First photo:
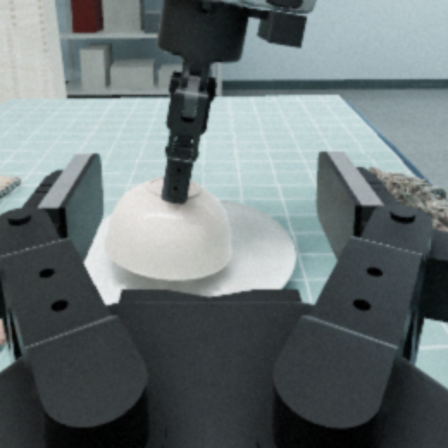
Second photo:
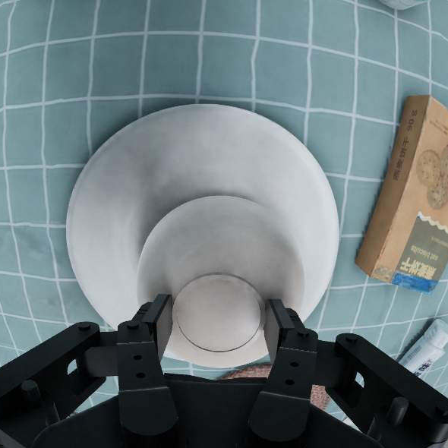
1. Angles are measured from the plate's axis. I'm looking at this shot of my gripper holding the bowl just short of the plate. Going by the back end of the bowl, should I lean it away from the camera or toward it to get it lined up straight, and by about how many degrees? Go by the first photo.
Toward the camera, 4°
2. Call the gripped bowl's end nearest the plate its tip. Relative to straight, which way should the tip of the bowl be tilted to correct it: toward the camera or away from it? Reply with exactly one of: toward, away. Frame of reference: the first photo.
away
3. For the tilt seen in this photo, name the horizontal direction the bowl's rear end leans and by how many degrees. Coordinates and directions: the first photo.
Right, 7°
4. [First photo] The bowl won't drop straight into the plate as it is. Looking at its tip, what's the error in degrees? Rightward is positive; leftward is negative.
-7°
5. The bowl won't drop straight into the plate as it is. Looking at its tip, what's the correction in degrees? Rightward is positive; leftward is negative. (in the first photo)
+7°
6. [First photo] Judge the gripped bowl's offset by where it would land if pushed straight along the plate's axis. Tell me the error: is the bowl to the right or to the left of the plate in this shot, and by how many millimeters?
To the left, 17 millimeters
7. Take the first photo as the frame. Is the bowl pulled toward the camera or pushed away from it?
pulled
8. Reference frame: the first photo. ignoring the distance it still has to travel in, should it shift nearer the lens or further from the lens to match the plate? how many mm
further from the lens, 11 mm
